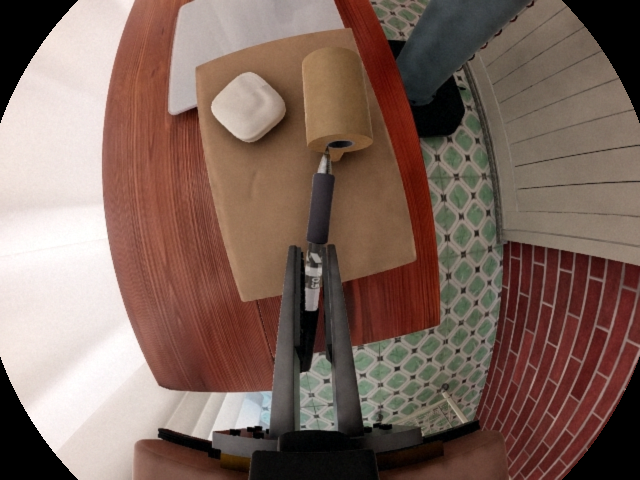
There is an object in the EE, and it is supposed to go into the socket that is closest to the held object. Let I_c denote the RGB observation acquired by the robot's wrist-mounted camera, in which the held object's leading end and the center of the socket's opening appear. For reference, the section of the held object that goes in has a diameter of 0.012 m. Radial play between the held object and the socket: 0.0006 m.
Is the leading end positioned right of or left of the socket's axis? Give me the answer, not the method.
left
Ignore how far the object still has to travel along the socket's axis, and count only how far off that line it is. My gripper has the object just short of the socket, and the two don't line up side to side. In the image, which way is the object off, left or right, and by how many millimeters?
Left, 6.8 mm
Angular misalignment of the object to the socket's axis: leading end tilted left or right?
right
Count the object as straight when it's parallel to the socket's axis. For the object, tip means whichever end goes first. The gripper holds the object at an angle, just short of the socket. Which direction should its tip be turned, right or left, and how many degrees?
Left, 11 degrees
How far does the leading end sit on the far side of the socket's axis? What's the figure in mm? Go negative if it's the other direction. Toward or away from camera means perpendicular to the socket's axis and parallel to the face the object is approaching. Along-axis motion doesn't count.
-1.5
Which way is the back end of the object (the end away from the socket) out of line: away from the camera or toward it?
Away from the camera
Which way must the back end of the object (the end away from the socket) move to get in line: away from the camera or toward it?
Toward it
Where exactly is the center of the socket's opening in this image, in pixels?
(340, 144)
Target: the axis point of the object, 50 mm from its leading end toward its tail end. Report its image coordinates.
(317, 236)
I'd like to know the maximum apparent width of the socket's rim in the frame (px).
24 px
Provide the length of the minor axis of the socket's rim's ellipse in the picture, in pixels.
7 px
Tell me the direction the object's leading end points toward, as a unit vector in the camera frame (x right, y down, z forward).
[0.11, -0.98, -0.18]
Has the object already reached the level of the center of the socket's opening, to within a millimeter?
yes
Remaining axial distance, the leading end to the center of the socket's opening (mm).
0.6 mm
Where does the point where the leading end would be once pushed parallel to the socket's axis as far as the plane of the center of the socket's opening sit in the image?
(327, 144)
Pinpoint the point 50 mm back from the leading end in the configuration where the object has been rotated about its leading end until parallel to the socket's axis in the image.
(334, 237)
